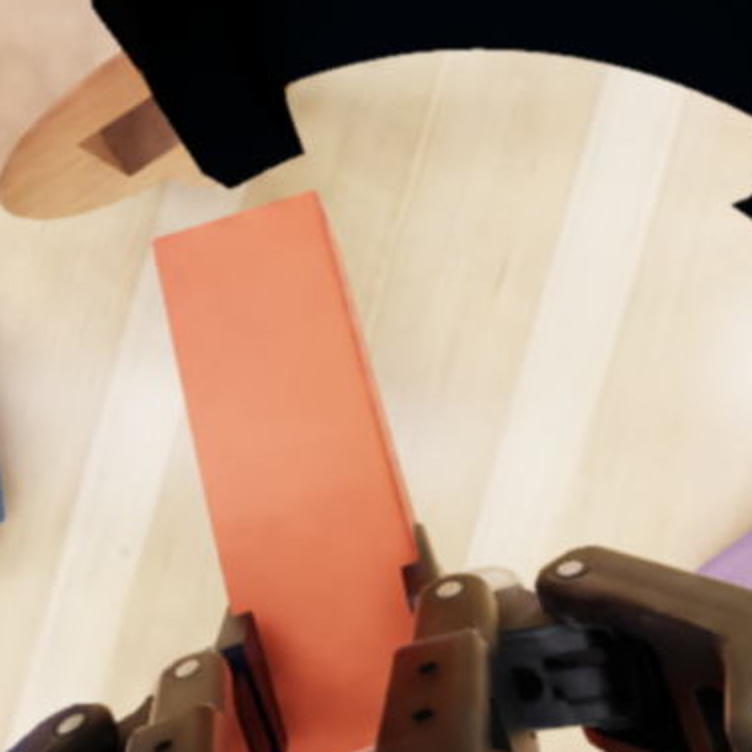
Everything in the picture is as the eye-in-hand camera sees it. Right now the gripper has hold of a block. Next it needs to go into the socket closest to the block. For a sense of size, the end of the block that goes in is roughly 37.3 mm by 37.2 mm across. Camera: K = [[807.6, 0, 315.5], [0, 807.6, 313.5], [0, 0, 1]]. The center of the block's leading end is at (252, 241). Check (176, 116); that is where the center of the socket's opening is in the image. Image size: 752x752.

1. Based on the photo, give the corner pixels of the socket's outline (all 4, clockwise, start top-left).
(76, 145), (234, 40), (258, 93), (129, 177)
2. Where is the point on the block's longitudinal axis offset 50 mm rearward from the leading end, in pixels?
(306, 451)
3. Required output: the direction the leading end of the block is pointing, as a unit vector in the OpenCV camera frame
[-0.25, -0.93, 0.26]
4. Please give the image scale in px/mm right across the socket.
4.3
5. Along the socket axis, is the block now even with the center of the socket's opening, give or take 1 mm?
no
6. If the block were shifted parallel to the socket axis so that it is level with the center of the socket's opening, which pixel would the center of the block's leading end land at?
(173, 117)
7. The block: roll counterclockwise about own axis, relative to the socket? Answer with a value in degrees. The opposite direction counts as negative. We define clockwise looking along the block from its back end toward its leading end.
0
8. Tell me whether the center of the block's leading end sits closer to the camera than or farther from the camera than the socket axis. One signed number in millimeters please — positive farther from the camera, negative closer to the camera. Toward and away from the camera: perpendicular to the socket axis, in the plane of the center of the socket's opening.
-0.5
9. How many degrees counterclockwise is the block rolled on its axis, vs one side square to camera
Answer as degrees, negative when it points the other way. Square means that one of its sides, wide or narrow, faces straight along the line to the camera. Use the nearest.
+8
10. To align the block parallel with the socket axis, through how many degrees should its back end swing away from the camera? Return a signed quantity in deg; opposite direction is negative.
+14
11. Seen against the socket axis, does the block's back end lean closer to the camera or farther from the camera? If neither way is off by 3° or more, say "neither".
closer
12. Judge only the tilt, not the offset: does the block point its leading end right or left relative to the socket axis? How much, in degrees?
right, 17°
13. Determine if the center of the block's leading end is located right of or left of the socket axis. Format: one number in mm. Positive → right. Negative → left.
-0.6
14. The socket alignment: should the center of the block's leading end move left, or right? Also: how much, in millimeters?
right, 0.6 mm
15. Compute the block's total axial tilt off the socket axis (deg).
22°
